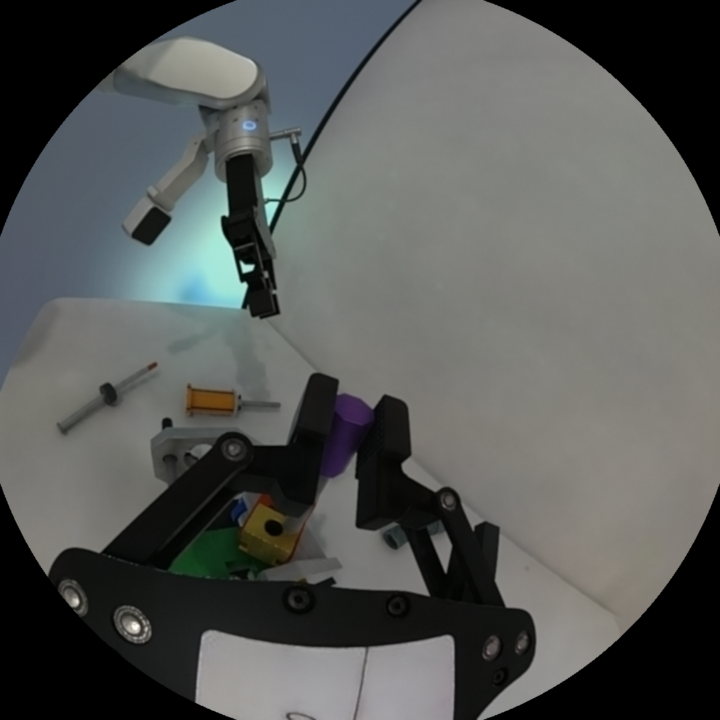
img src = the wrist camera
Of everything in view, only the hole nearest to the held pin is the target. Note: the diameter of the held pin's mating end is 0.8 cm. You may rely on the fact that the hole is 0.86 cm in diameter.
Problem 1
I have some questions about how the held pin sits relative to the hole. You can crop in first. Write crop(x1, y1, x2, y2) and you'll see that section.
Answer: crop(250, 480, 350, 580)
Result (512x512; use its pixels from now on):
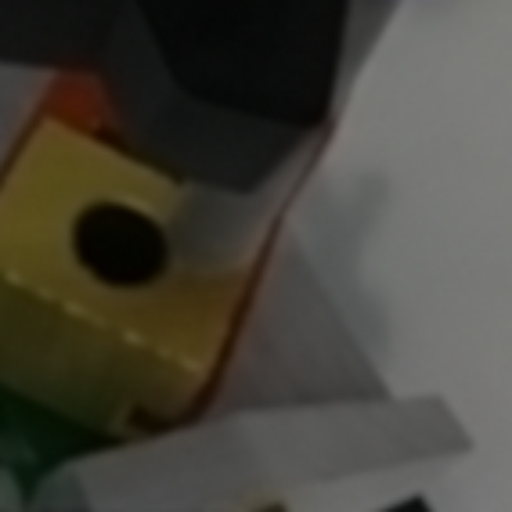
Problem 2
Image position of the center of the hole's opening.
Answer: [121, 242]
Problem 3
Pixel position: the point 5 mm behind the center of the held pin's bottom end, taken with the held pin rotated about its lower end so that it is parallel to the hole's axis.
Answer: [214, 227]
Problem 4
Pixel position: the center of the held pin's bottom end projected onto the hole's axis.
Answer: [131, 220]
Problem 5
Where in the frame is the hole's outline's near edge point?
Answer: [102, 277]
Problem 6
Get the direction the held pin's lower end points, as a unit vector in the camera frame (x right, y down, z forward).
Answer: [-0.40, 0.84, 0.36]
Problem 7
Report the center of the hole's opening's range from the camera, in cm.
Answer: 13.4 cm
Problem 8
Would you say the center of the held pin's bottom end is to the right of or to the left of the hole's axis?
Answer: right
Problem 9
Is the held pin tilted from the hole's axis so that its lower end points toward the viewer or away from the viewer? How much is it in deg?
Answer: away, 1°
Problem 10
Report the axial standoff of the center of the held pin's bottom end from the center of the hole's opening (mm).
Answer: 4.8 mm
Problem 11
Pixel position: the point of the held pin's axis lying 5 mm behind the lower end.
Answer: [213, 228]
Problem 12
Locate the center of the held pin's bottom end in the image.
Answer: [201, 250]
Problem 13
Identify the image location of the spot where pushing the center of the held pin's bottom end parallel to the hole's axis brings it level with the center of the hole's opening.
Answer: [189, 271]
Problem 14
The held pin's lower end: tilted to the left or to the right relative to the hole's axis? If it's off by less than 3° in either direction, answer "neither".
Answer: neither
